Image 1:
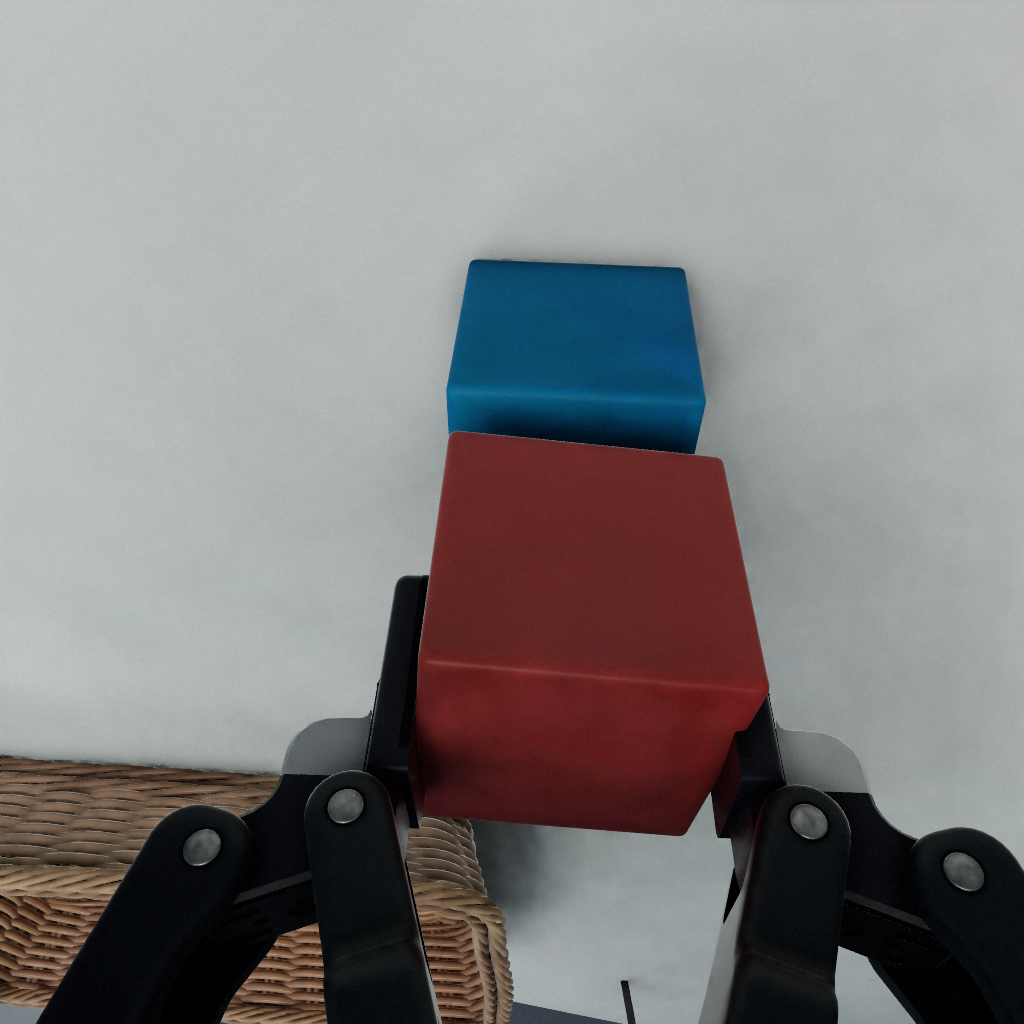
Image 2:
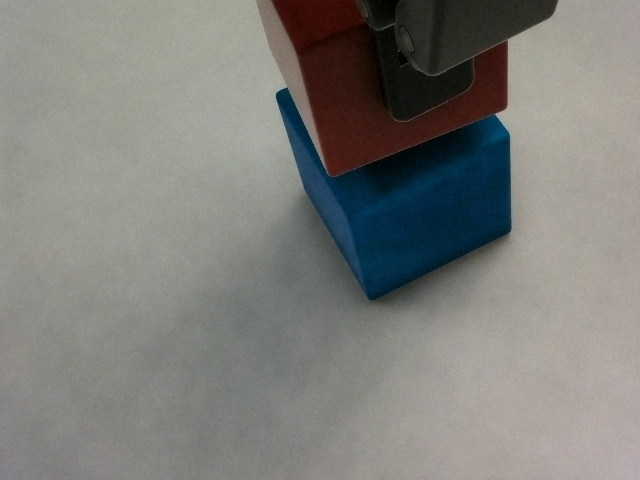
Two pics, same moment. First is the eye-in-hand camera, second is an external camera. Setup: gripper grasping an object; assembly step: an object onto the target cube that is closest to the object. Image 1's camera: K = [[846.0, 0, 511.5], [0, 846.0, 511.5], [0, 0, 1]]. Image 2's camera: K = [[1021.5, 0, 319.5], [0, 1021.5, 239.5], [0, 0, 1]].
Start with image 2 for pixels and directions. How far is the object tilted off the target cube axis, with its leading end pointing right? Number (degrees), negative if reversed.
-1
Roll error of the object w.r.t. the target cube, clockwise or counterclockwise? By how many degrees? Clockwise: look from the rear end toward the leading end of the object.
clockwise, 5°
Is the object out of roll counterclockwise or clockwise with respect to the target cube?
clockwise
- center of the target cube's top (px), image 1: [568, 488]
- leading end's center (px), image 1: [567, 533]
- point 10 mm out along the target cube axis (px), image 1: [567, 522]
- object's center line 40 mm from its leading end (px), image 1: [570, 711]
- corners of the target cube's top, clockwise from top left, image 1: [444, 388], [708, 400], [670, 570], [454, 559]
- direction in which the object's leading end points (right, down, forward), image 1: [0.04, -0.72, 0.70]
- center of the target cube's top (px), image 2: [387, 111]
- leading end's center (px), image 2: [384, 78]
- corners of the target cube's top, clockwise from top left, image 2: [272, 91], [424, 19], [512, 133], [346, 214]
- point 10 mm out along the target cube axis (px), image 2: [383, 88]
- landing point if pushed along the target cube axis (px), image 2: [389, 110]
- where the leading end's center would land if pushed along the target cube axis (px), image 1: [568, 486]
